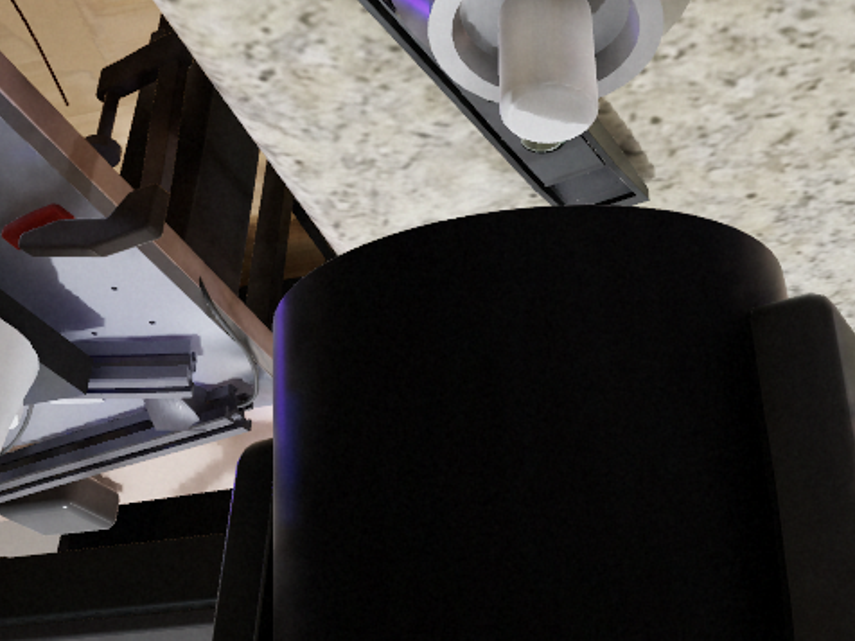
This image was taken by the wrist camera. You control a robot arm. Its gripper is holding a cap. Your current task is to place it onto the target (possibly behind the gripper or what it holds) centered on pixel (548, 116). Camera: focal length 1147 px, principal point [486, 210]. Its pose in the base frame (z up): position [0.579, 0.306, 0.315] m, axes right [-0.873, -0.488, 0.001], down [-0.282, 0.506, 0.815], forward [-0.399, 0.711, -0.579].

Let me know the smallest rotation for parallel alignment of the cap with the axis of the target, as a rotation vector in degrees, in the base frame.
[5, 9, 0]

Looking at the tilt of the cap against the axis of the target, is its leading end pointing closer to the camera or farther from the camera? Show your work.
If it were straight, the cap would be seen about 60° from end-on
It's seen about 69° from end-on
Its rear end leans 69 - 60 = 9° farther from the camera, so its leading end points closer to the camera
=> closer

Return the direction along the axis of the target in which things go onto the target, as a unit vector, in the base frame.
[0.00, 0.00, -1.00]

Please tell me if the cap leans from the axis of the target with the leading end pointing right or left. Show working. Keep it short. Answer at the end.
Leading end at [528, 316]
20 mm back along its center line: [550, 514]
If it were straight, that would be at [533, 505]
The difference has a component of 16.5 px right
At about 10.74 px/mm, that's 16.5 / 10.74 = 1.5 mm
Its rear end leans asin(1.5 / 20) = 4° that way, so its leading end points left
=> left

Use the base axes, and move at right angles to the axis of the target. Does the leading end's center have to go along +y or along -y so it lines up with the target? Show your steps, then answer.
Move right ≈ 3.0 mm, along [-0.84, -0.54, 0.00]
Move farther from the camera ≈ 4.5 mm, along [-0.54, 0.84, 0.00]
y: 3.0 × -0.54 + 4.5 × 0.84 = 2.2 mm
=> +y

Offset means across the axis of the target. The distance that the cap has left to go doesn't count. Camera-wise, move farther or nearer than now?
Farther

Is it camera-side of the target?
Yes.

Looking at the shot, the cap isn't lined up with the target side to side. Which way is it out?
Left

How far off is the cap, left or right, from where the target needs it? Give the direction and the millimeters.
3.0 mm left
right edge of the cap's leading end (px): [779, 291]
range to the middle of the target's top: 13.9 cm
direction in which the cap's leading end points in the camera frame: [-0.09, -0.89, 0.44]
